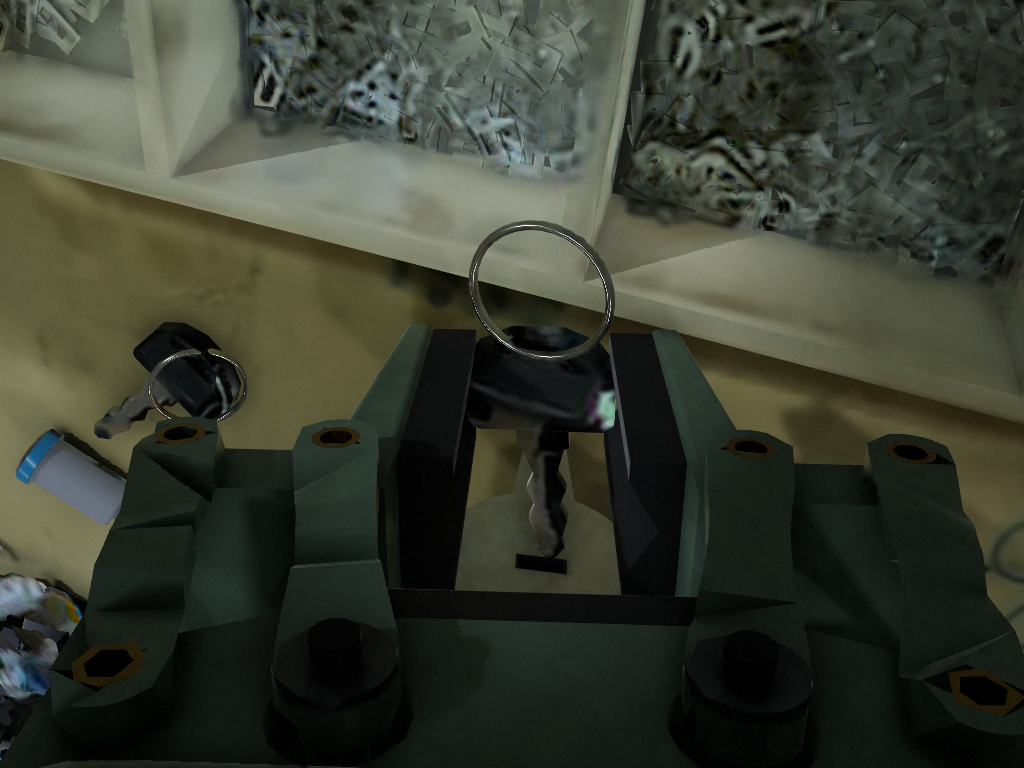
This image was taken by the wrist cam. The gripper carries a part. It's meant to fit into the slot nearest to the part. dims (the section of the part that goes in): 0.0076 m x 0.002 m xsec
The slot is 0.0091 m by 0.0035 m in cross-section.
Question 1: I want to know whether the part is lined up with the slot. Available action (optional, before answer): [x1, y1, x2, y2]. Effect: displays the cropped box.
[440, 450, 600, 610]
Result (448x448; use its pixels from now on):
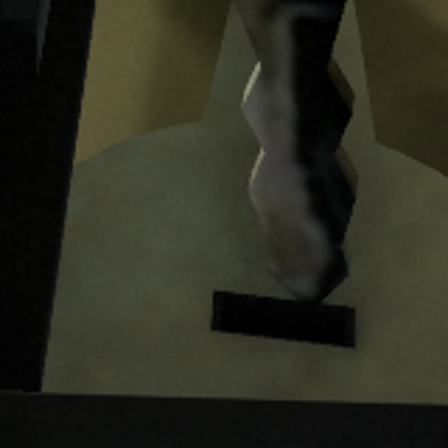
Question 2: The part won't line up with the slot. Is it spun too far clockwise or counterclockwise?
It's spun 4.8° too far clockwise.
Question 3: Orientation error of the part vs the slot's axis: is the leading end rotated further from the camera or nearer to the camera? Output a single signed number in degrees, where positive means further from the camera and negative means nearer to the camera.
+3.3
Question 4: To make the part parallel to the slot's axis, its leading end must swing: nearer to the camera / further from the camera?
nearer
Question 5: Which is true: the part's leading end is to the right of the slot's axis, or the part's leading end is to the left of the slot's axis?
right
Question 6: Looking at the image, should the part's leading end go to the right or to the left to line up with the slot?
left
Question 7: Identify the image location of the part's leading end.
[310, 291]
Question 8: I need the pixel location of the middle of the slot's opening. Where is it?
[283, 319]
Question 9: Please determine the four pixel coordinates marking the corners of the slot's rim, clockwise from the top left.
[222, 293], [345, 309], [345, 344], [220, 329]
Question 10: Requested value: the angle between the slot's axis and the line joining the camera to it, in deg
43.8
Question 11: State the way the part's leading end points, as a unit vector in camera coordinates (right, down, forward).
[0.07, 0.78, 0.62]
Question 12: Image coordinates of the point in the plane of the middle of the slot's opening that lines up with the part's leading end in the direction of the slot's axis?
[304, 320]
